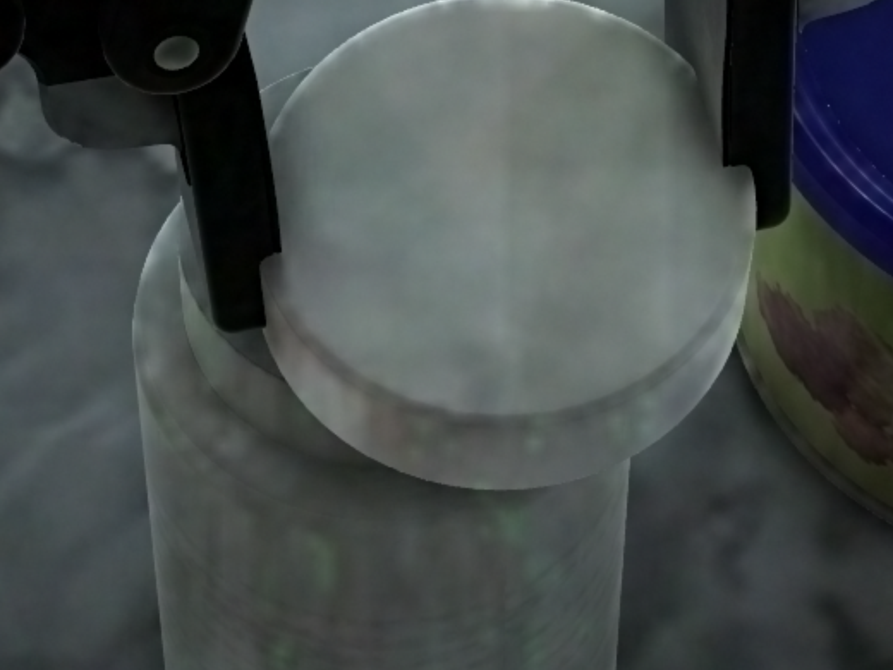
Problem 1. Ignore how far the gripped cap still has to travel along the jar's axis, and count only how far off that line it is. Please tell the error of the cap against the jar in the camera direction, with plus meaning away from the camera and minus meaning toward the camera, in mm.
-9.6 mm
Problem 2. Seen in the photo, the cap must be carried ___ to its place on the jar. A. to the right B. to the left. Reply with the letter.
B
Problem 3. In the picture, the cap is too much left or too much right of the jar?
Too much right
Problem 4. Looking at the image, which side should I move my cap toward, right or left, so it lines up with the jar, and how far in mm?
Left, 11.4 mm
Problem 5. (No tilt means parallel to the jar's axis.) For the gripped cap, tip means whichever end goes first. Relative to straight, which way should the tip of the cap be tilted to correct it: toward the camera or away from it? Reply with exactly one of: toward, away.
toward
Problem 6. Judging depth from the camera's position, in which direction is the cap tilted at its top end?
Toward the camera's position
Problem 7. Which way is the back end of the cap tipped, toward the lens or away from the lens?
Toward the lens
